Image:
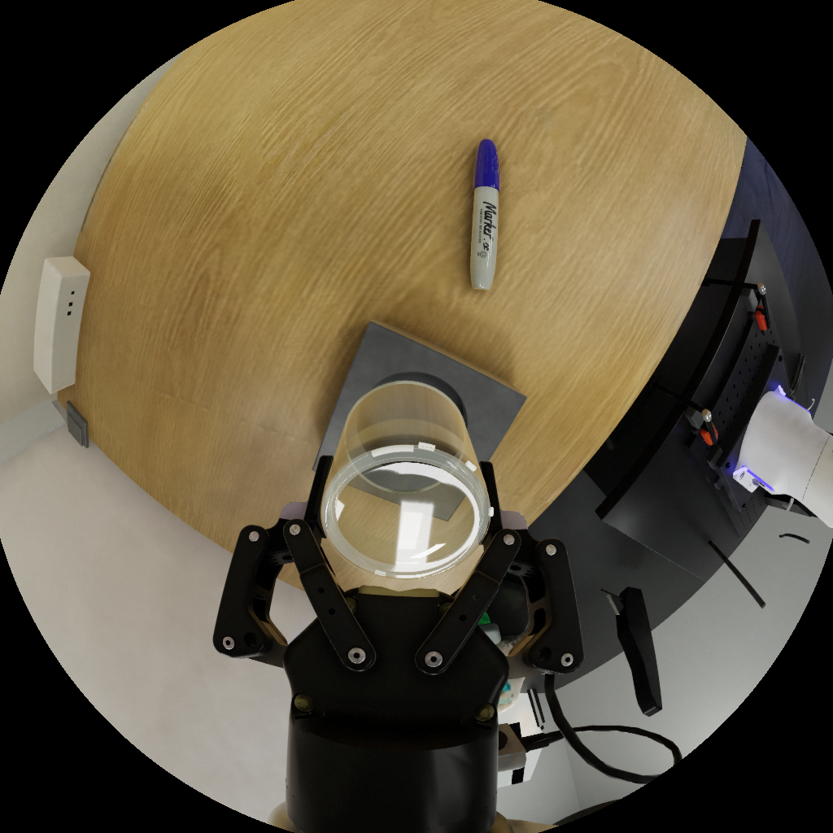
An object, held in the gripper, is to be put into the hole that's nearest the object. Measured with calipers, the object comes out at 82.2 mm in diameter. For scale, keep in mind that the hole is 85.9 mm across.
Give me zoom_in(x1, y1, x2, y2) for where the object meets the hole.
zoom_in(230, 320, 560, 650)
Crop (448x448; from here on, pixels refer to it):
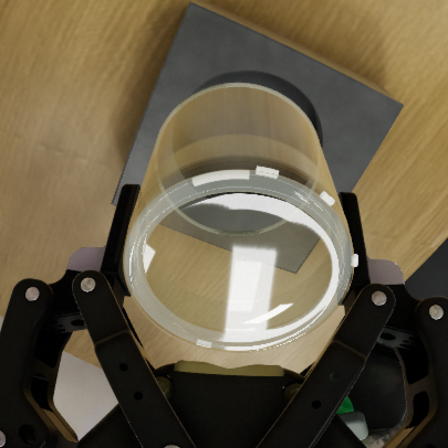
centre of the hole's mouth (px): [246, 145]
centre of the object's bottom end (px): [236, 164]
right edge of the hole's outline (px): [322, 146]
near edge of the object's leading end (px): [238, 81]
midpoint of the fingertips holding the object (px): [239, 185]
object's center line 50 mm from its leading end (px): [237, 218]
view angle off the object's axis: 24°
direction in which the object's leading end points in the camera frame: [-0.04, -0.34, 0.94]
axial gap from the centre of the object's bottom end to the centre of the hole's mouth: 32.3 mm
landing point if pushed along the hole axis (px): [238, 139]

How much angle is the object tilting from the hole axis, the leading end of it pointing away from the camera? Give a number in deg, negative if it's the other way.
+2

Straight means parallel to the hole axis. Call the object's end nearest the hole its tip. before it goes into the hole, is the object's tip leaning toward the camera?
no

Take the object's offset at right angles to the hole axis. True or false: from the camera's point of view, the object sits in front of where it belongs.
True

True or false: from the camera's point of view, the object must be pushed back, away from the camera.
True
